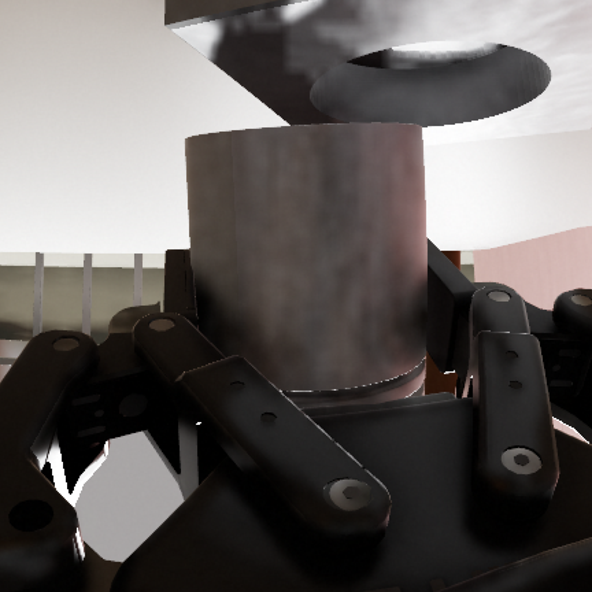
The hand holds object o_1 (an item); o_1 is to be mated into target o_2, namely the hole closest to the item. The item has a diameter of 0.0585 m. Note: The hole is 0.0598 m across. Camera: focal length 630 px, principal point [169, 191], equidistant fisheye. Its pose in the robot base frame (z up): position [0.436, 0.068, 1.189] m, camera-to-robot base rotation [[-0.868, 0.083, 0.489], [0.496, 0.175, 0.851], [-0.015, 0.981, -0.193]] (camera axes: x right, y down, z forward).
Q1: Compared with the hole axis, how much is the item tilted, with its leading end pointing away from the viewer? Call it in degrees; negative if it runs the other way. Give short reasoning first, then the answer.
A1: If it were straight, the item would be seen about 74° from end-on
It's seen about 87° from end-on
Its back end leans 87 - 74 = 13° away from the viewer, so its leading end points toward the viewer
So: -13
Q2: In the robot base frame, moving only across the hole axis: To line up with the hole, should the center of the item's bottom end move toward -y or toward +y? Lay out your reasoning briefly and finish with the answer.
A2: Move to the right ≈ 32.2 mm, along [-0.98, 0.19, 0.00]
Move away from the viewer ≈ -1.9 mm, along [0.19, 0.98, 0.00]
y: 32.2 × 0.19 + -1.9 × 0.98 = 4.3 mm
So: +y
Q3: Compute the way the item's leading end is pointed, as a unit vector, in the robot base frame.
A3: [-0.05, -0.22, -0.97]
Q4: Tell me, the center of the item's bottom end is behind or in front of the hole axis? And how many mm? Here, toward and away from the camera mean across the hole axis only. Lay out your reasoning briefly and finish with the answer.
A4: Leading end at [303, 132], hole at [431, 92]
Gap along the axis ≈ 7.7 mm
Pushed straight in, it lands at [302, 103]
Its miss has a component of 2.6 px away from the viewer
Scale that way ≈ 1.35 px/mm
Offset = 2.6 / 1.35 = 1.9 mm
So: 1.9 mm behind
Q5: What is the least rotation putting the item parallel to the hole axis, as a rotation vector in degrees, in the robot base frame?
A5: [13, -3, 0]
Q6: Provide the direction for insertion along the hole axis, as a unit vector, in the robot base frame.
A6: [0.00, 0.00, -1.00]
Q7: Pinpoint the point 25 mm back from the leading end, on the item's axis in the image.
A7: [308, 234]
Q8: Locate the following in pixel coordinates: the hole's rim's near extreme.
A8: [441, 41]
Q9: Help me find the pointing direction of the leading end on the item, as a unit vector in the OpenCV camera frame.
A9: [-0.05, -1.00, -0.03]
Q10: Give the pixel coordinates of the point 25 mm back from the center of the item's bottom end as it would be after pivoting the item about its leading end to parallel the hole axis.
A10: [306, 234]
